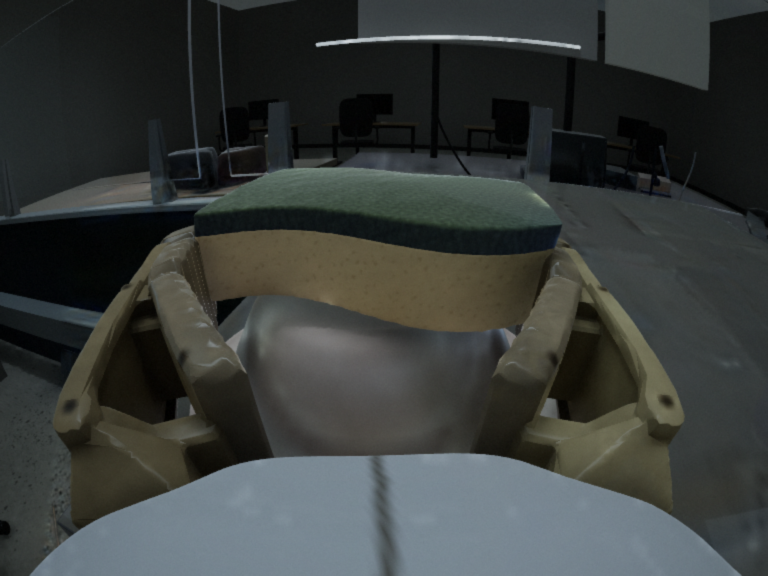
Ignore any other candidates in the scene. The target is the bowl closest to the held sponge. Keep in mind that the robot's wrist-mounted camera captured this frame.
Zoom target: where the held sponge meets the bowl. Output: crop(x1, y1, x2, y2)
crop(140, 120, 560, 540)
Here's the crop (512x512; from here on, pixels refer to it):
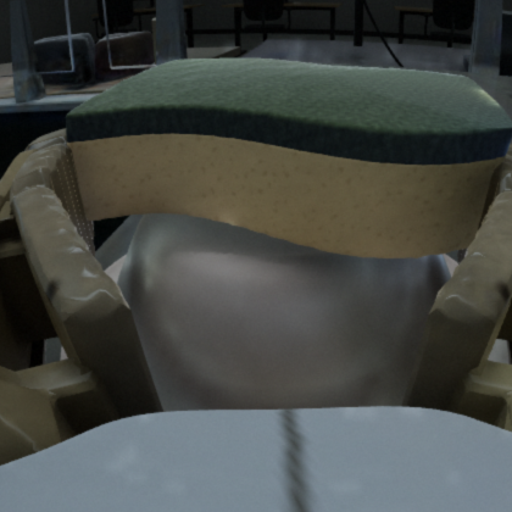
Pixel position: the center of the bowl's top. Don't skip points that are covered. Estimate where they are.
(282, 196)
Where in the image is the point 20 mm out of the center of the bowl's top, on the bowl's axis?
(281, 130)
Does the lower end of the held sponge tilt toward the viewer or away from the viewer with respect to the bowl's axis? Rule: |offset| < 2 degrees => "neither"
neither
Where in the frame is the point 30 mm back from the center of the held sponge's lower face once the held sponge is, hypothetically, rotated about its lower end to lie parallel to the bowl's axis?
(282, 82)
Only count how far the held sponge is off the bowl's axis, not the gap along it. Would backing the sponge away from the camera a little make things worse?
Yes
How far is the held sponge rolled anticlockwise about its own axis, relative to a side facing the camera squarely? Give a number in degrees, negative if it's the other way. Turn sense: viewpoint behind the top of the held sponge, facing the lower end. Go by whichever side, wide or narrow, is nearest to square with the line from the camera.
-15
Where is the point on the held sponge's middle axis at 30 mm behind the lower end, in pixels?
(282, 82)
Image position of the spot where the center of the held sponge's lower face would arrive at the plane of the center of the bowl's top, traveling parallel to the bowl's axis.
(283, 188)
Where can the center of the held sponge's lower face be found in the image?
(283, 182)
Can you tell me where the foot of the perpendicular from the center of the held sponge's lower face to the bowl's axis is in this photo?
(282, 190)
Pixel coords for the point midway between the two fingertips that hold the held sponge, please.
(277, 155)
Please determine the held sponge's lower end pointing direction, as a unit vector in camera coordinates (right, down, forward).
[-0.01, 0.90, 0.44]
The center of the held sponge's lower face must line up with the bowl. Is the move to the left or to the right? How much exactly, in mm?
Left, 0.3 mm
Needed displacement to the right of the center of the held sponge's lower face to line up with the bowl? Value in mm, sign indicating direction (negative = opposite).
-0.3
